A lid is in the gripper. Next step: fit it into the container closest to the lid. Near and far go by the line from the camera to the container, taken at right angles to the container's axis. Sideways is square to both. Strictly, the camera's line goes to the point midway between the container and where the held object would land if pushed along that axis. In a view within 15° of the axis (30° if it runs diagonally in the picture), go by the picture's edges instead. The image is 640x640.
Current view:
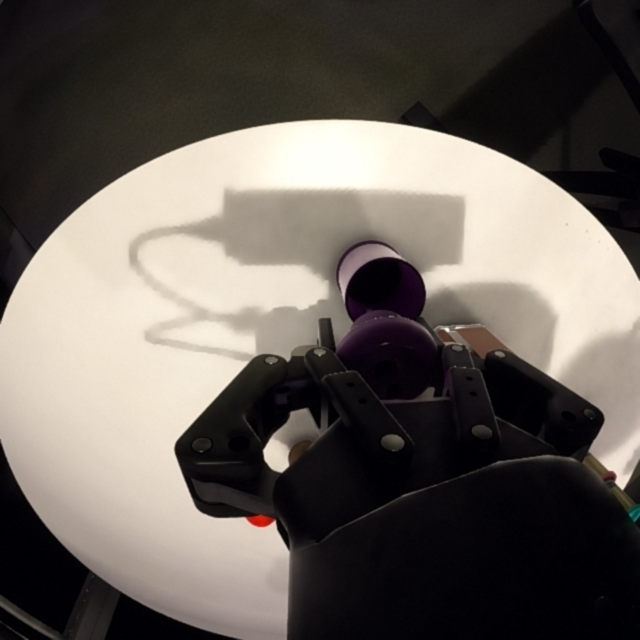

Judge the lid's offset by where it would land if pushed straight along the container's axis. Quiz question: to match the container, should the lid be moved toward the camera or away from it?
Toward it
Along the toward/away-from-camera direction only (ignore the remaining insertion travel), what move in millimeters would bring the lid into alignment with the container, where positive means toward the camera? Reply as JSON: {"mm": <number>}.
{"mm": 9}
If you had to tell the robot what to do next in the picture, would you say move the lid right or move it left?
I'd say move it right.
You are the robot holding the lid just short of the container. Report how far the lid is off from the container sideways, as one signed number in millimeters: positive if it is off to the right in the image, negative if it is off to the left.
-12 mm
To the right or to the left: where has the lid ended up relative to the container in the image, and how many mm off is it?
To the left, 12 mm
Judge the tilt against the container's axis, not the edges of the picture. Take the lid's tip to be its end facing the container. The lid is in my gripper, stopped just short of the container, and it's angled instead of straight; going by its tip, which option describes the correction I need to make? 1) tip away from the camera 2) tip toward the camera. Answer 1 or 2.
1
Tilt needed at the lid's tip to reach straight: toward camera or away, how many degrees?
Away, 11°
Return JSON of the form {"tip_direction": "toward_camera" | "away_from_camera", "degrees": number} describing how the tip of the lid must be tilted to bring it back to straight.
{"tip_direction": "away_from_camera", "degrees": 11}
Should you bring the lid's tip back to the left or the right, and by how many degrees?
The left, 6°
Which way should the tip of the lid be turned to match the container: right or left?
Left
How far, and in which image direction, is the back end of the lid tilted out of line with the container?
6° to the left
